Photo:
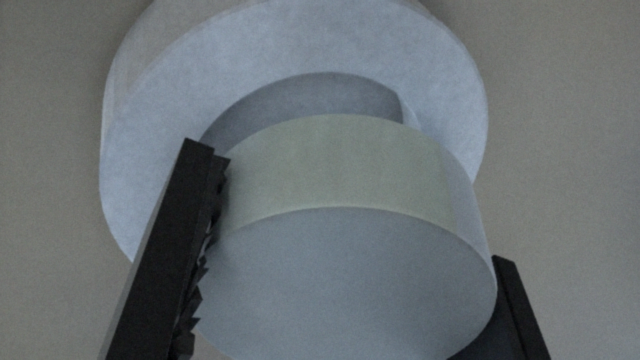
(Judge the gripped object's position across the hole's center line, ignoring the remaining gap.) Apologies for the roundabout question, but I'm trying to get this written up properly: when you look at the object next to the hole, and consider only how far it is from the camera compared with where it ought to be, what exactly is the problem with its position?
It's too close to the camera

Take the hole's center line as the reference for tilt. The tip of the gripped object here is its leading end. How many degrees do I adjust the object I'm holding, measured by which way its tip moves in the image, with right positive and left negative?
-17°

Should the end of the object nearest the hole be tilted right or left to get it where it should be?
left

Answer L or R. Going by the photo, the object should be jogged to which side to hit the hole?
L
